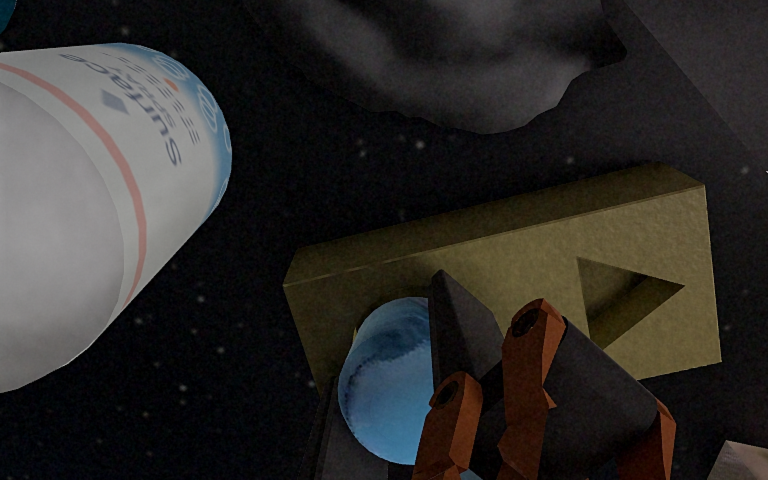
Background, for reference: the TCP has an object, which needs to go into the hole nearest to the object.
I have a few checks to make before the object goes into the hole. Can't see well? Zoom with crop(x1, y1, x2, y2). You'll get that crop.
crop(270, 170, 540, 440)
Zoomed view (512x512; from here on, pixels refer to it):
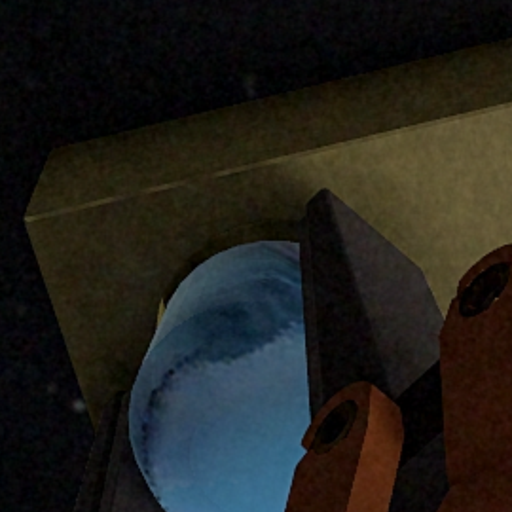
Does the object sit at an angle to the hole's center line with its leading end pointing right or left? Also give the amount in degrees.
7° right
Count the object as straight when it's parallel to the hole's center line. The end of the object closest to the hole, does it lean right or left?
It leans right.
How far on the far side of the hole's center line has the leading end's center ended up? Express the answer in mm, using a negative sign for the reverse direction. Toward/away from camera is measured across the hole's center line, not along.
-0.1
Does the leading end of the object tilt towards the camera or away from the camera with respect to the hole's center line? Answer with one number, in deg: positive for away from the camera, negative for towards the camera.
6
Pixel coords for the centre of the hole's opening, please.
(279, 333)
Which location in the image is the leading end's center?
(278, 356)
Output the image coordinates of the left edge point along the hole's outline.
(157, 342)
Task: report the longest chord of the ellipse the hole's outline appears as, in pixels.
246
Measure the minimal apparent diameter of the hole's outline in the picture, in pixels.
218
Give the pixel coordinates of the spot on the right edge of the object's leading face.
(401, 352)
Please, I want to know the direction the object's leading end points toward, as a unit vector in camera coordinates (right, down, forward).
[0.13, -0.24, 0.96]
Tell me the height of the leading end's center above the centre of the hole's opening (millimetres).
7.6
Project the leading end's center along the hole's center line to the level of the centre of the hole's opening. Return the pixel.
(276, 332)
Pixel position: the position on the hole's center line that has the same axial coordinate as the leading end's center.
(281, 356)
